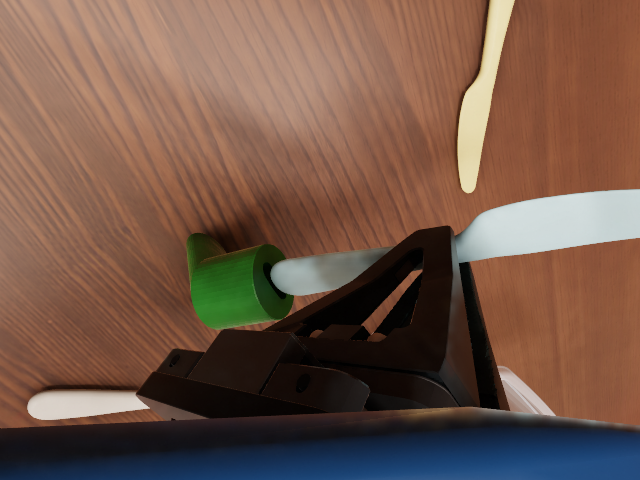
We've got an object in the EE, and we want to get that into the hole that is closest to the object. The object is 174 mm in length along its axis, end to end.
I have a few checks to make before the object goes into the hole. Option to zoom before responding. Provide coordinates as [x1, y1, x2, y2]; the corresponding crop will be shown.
[210, 180, 400, 370]
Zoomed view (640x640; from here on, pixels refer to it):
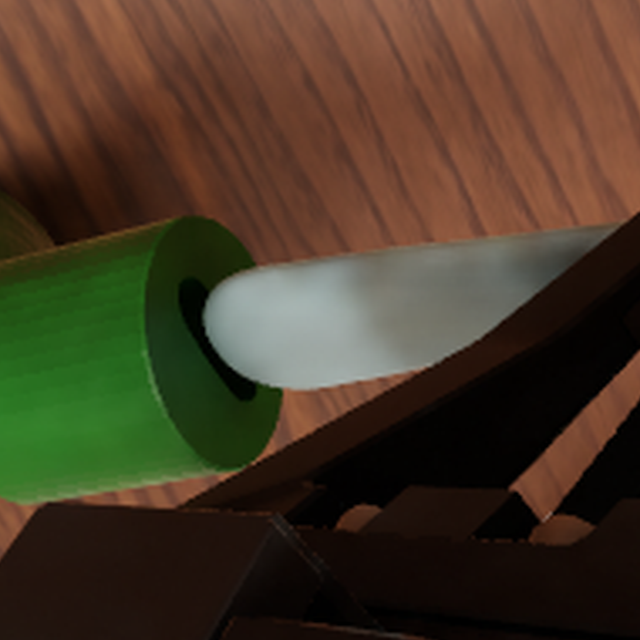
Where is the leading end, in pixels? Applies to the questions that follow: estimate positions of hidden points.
[219, 340]
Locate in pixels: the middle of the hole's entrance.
[219, 340]
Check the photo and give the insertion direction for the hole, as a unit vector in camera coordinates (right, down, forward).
[-0.89, 0.21, 0.40]
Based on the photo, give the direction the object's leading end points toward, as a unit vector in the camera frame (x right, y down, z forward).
[-0.81, 0.18, 0.56]
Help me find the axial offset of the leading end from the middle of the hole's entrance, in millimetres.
0 mm
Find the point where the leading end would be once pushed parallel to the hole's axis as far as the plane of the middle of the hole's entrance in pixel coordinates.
[218, 340]
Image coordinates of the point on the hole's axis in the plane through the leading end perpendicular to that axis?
[220, 340]
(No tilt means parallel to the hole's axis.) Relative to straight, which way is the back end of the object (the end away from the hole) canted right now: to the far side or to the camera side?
Camera side
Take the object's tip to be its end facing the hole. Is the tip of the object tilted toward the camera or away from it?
away
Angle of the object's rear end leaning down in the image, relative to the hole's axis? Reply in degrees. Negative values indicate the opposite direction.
2
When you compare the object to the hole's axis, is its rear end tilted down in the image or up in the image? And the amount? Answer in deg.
down, 2 degrees
